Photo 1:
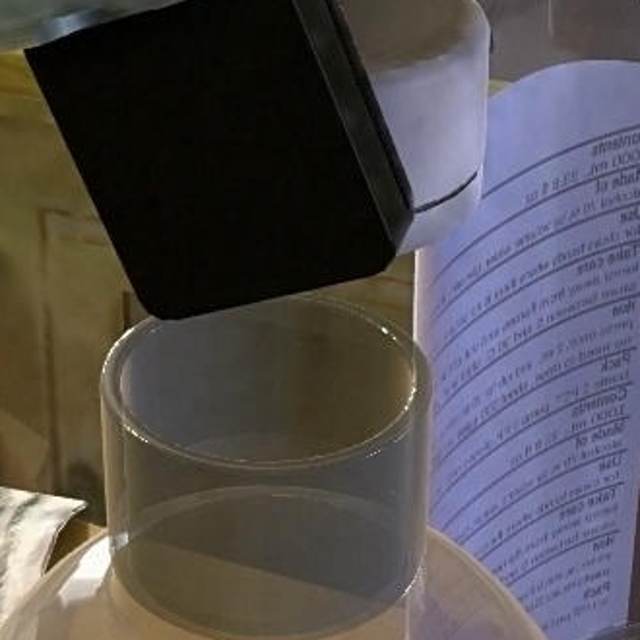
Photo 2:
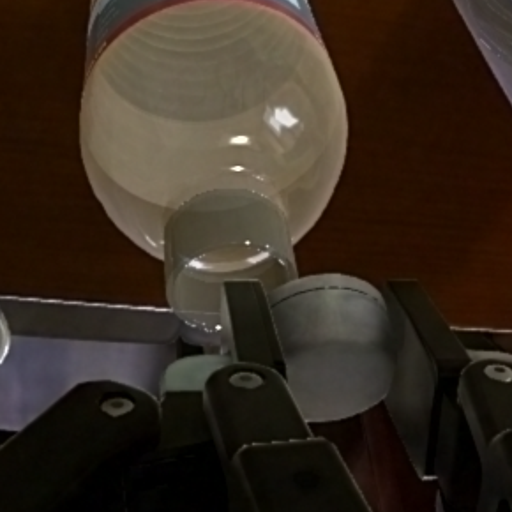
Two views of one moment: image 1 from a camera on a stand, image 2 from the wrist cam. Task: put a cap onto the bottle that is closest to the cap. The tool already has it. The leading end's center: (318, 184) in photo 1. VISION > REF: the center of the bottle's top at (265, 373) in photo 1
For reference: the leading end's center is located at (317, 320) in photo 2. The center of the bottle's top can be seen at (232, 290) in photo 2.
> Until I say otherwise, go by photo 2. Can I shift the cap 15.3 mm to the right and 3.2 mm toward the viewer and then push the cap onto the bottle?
Not yet. That move goes the wrong way. Move the cap 15.3 mm to the left and 3.2 mm toward the viewer. Then push it straight on.
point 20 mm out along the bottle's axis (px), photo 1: (266, 139)
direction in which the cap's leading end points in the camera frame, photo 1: [-0.01, 0.85, 0.52]
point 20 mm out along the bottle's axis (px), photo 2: (241, 370)
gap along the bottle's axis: 8.5 mm
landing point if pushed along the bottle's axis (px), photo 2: (311, 288)
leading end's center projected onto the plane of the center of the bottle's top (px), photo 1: (317, 275)
